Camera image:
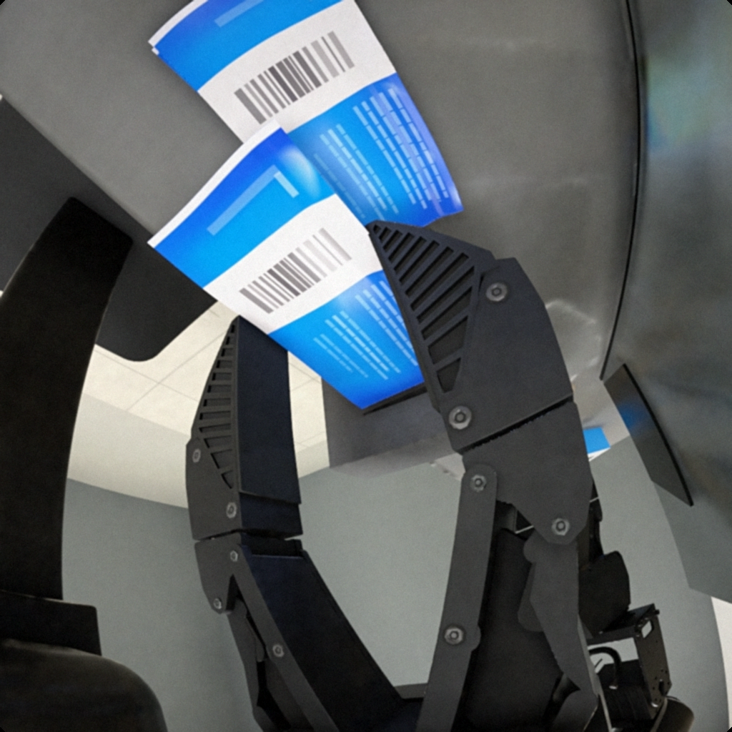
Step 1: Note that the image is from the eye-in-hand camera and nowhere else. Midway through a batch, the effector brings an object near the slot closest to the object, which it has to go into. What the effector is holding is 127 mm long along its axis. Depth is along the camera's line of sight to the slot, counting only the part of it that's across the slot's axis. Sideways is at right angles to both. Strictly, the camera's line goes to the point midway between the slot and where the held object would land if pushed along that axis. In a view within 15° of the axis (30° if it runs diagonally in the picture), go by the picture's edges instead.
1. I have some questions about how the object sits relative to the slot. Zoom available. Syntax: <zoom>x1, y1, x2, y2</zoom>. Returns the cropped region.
<zoom>120, 120, 510, 510</zoom>
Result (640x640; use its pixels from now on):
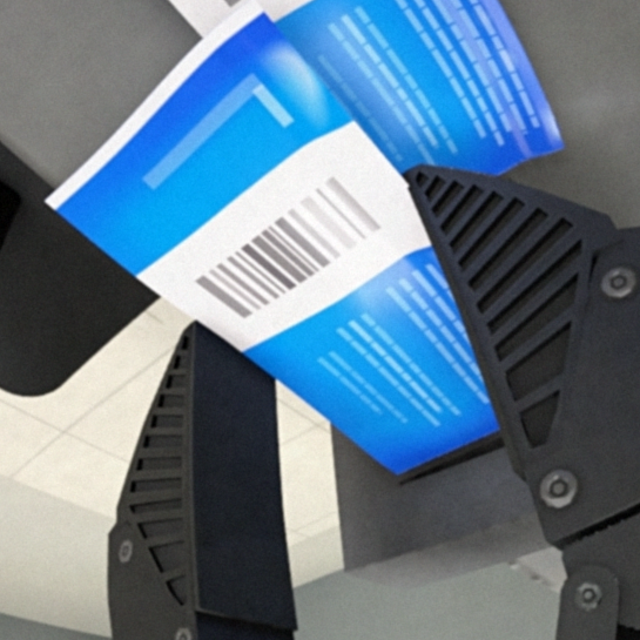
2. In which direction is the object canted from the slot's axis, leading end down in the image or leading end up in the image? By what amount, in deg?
1° down
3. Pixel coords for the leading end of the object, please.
(478, 439)
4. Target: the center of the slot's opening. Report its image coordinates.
(480, 449)
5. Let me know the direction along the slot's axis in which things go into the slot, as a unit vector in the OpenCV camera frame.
[0.49, 0.40, 0.77]
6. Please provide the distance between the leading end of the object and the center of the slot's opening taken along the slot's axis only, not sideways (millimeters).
4.0
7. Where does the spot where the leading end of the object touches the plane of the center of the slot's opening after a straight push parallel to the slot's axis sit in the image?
(483, 444)
